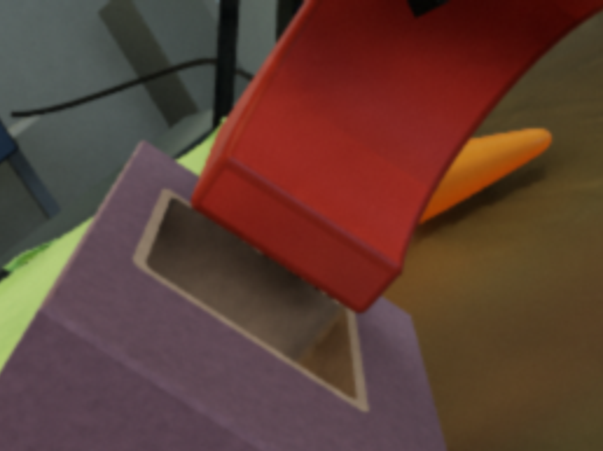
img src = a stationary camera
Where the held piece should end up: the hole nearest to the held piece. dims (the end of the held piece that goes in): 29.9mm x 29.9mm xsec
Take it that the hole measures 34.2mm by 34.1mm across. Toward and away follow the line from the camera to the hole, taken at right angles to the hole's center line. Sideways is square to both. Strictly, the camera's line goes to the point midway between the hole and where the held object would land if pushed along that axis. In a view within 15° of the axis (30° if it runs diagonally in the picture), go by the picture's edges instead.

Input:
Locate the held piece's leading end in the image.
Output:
[283, 221]
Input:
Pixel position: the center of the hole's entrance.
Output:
[256, 289]
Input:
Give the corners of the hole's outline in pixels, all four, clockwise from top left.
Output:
[172, 195], [346, 309], [357, 402], [144, 265]
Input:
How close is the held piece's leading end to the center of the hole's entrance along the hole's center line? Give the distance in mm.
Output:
7.9 mm
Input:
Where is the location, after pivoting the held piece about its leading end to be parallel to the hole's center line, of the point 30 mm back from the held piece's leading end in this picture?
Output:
[417, 40]
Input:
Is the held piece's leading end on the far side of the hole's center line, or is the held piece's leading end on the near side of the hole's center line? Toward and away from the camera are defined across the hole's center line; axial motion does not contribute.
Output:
Far side
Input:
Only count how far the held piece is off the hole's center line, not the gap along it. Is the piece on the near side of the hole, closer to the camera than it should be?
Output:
No
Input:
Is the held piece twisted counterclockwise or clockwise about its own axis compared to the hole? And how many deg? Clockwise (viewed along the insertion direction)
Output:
Counterclockwise, 1°
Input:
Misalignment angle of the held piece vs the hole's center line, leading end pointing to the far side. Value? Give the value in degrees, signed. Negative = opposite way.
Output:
9
